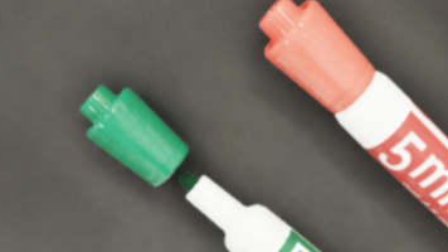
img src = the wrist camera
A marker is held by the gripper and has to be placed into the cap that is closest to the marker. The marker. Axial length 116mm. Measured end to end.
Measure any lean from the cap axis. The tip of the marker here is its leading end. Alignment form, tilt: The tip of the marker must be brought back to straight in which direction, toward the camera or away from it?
The tip must be brought back 9° toward the camera.
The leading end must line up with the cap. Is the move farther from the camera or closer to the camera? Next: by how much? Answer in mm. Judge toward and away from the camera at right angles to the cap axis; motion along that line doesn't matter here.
Can't tell exactly from this view: somewhere between 1.0 mm closer and 9.0 mm farther. A closer look or another angle would help.
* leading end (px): (180, 174)
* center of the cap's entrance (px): (172, 167)
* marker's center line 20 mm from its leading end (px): (233, 218)
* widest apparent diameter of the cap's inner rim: 46 px
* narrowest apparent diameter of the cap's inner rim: 7 px
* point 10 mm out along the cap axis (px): (197, 189)
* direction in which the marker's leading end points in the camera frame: [-0.76, -0.63, -0.19]
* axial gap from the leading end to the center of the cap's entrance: 2.6 mm
